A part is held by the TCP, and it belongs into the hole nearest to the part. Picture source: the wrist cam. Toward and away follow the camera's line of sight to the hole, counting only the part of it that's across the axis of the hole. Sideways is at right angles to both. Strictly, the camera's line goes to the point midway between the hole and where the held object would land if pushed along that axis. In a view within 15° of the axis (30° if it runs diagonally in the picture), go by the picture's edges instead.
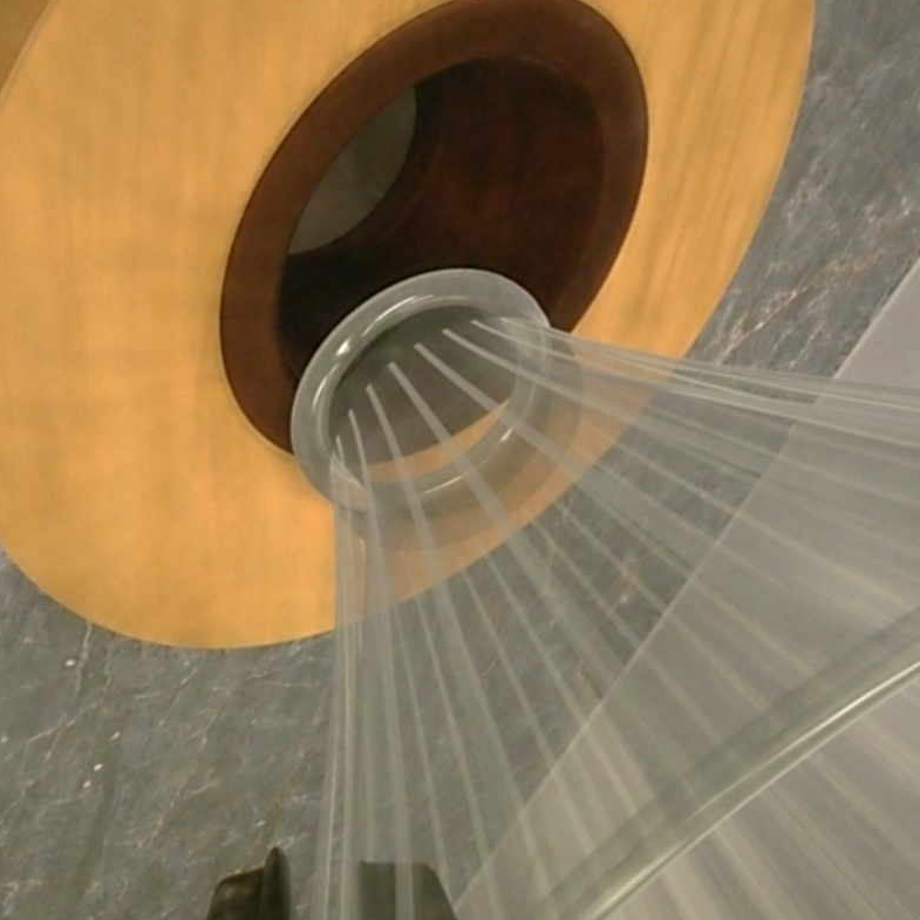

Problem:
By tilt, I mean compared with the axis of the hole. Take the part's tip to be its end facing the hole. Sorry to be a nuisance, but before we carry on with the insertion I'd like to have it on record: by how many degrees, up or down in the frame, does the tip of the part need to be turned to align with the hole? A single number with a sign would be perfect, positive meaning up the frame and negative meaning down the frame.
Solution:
-6°

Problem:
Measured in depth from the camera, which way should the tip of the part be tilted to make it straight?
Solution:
Toward the camera

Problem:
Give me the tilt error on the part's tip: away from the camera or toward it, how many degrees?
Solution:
Away from the camera, 9°

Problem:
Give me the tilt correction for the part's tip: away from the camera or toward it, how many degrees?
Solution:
Toward the camera, 9°

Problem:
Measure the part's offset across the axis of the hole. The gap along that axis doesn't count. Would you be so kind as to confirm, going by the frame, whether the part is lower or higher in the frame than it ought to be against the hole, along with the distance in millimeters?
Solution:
Lower, 15.1 mm
